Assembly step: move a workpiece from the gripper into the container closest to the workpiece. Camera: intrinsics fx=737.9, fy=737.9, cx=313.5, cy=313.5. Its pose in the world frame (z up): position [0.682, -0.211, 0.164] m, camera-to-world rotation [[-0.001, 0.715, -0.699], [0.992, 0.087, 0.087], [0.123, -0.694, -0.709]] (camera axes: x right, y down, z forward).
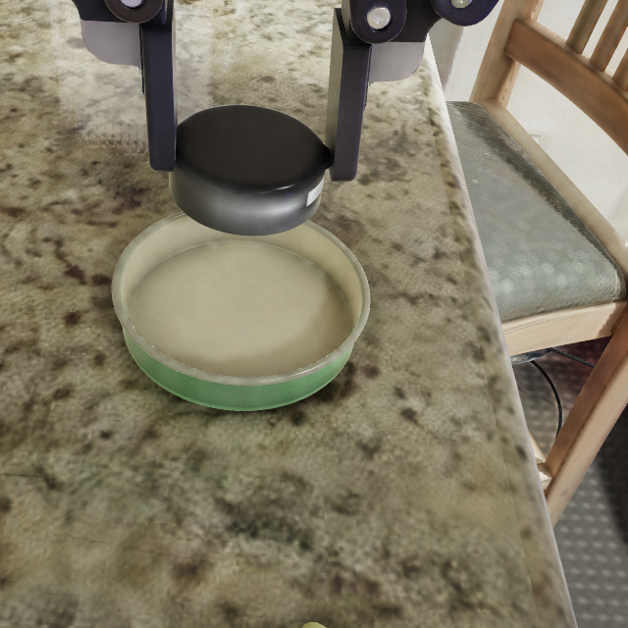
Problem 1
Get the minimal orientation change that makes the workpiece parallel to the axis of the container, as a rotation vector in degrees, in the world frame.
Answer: [1, 0, 0]
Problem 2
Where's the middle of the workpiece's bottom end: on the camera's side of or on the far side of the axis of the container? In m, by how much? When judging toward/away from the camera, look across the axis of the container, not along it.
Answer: 0.0053 m to the far side
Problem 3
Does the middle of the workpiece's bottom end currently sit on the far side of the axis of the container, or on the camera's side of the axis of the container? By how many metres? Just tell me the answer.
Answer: 0.0053 m to the far side
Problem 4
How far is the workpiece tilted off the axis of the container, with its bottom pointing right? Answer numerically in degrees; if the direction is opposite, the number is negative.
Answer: -1
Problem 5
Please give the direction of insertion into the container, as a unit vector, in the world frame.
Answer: [0.00, 0.00, -1.00]
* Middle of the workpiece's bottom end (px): [245, 188]
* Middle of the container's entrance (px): [244, 281]
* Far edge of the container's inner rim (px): [249, 206]
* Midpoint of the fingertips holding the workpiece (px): [248, 158]
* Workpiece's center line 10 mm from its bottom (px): [248, 156]
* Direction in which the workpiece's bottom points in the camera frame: [-0.13, 0.70, 0.70]
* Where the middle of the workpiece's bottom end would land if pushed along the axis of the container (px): [240, 268]
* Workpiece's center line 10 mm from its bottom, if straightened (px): [248, 157]
